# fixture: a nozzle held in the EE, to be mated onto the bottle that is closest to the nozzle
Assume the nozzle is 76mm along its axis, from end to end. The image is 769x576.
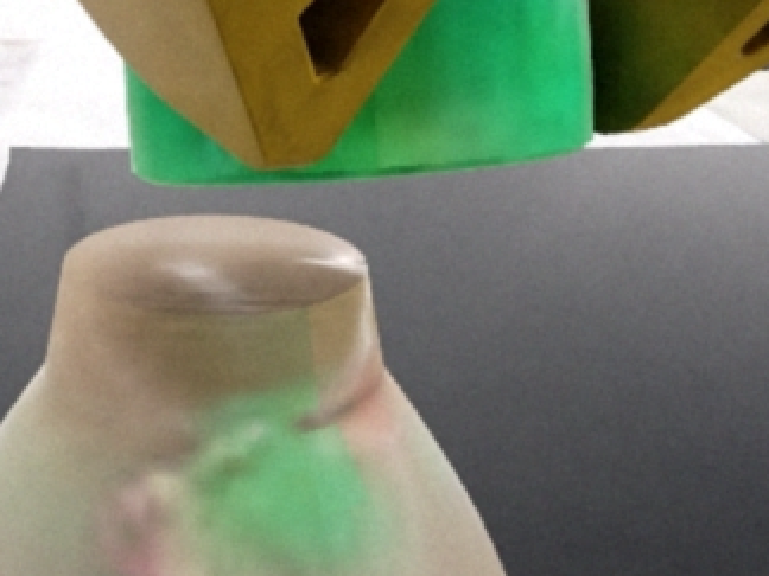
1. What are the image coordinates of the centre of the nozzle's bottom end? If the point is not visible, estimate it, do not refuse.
(360, 163)

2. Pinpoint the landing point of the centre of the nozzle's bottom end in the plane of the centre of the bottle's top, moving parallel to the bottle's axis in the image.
(352, 310)

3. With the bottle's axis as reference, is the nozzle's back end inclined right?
no

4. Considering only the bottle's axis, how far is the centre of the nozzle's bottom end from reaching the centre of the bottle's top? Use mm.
10.9 mm

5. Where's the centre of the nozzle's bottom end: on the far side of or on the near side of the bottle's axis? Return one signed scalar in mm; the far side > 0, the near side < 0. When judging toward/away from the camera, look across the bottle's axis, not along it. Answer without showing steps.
-10.2

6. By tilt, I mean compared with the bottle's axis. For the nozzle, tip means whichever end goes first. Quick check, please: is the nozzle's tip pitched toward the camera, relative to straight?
Yes

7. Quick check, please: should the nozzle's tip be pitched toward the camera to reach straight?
No

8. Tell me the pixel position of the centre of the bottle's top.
(215, 260)

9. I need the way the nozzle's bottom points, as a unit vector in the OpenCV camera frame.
[0.07, 0.96, 0.27]
